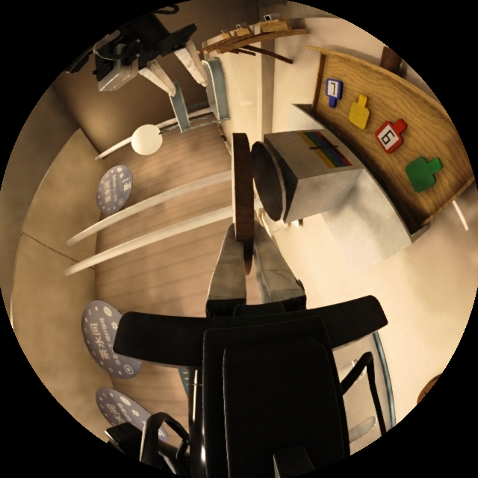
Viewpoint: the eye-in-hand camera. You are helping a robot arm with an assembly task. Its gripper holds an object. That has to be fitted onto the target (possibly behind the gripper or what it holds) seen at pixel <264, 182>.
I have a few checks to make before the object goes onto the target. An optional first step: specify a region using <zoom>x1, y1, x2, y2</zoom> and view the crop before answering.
<zoom>140, 90, 370, 320</zoom>
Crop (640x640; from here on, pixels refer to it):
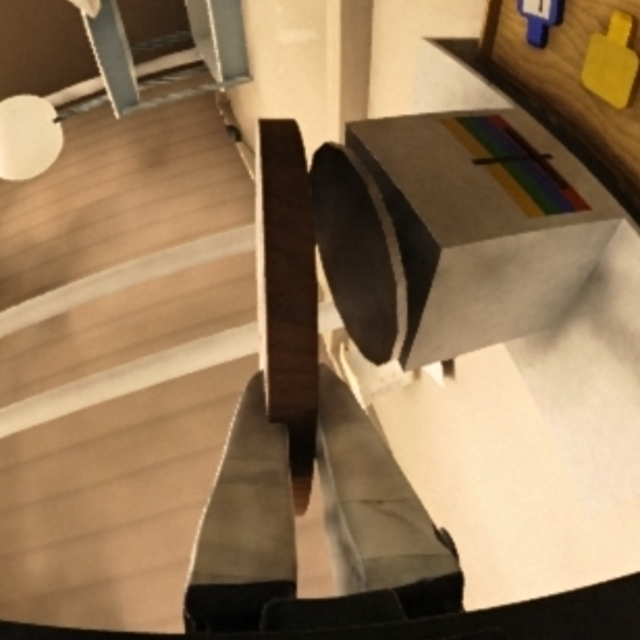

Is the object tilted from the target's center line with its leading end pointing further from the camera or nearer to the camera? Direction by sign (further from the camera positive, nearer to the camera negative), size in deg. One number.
-4

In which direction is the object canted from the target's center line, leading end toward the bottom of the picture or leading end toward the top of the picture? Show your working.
Leading end at (291, 317)
10 mm back along its center line: (263, 318)
If it were straight, that would be at (264, 325)
The difference has a component of 7.2 px toward the top of the picture
At about 2.86 px/mm, that's 7.2 / 2.86 = 2.5 mm
Its rear end leans asin(2.5 / 10) = 14° that way, so its leading end points toward the bottom of the picture
=> Down
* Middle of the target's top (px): (346, 256)
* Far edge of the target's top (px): (321, 267)
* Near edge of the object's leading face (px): (318, 320)
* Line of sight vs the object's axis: 85°
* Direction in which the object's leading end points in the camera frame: [1.00, -0.03, 0.04]
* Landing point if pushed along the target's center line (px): (349, 301)
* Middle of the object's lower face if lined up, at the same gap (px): (283, 272)
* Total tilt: 15°
